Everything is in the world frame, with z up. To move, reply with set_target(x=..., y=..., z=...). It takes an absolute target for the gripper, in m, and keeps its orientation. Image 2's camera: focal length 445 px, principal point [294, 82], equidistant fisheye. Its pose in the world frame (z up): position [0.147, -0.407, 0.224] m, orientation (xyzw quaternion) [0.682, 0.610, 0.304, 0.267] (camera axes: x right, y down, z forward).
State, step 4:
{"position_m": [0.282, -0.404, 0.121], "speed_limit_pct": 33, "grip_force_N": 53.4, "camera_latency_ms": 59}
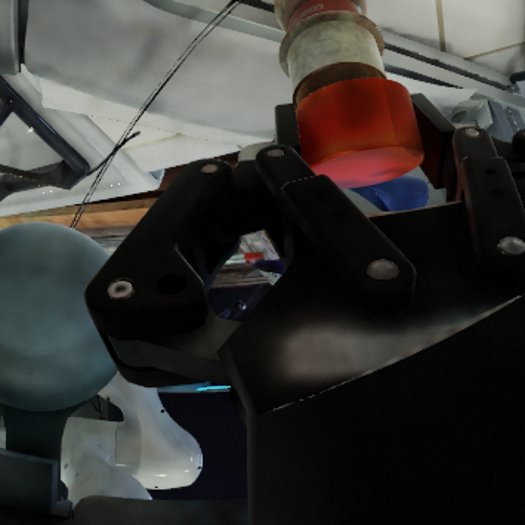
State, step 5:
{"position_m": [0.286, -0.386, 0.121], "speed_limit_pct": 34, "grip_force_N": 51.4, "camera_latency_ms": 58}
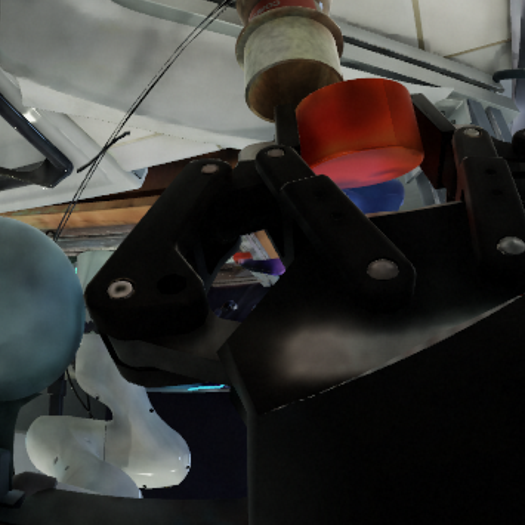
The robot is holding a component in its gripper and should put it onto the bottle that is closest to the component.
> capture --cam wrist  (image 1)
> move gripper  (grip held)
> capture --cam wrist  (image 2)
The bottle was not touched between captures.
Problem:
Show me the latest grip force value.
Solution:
51.4 N
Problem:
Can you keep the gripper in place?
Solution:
set_target(x=0.286, y=-0.386, z=0.121)
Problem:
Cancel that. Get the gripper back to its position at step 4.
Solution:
set_target(x=0.282, y=-0.404, z=0.121)
